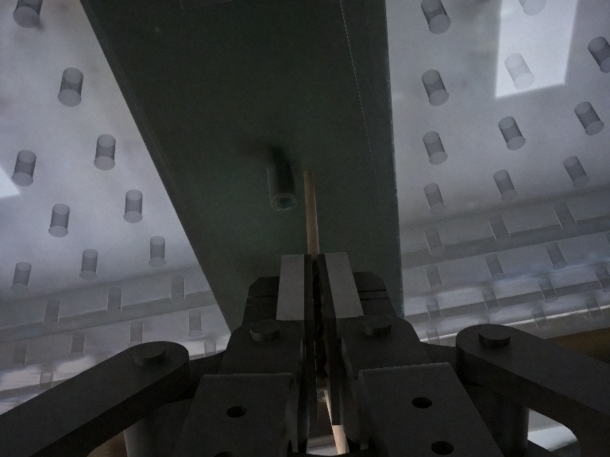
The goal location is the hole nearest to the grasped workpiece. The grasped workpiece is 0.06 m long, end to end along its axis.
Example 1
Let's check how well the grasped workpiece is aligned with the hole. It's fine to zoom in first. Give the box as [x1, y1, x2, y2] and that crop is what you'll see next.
[80, 10, 370, 300]
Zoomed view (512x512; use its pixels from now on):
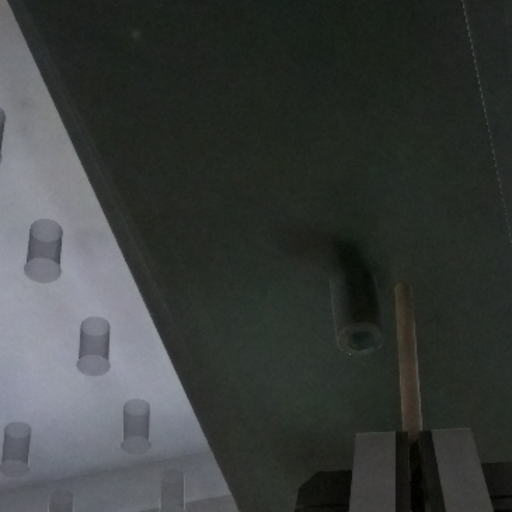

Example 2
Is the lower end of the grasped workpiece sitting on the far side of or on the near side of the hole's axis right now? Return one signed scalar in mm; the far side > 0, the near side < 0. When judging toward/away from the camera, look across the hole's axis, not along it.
-21

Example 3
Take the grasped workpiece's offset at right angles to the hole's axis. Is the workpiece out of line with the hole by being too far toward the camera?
Yes

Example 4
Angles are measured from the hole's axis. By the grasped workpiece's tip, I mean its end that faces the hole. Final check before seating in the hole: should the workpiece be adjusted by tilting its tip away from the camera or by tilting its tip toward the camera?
It should be adjusted by tilting its tip 3° toward the camera.

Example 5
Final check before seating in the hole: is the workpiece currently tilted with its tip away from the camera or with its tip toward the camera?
It is tilted with its tip 3° away from the camera.

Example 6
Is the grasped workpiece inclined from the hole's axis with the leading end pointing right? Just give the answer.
yes

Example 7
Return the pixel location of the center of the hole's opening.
(361, 340)

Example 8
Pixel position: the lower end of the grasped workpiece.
(403, 287)

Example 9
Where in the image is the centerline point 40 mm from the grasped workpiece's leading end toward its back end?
(417, 508)

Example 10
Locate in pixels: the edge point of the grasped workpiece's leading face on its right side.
(411, 286)

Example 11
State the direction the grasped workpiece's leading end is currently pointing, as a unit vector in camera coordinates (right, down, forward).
[-0.04, -0.73, 0.68]

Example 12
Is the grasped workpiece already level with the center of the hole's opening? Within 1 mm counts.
no

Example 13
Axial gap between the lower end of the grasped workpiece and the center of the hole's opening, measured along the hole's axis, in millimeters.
10 mm

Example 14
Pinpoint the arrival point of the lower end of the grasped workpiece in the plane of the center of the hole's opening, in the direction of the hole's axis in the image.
(394, 241)
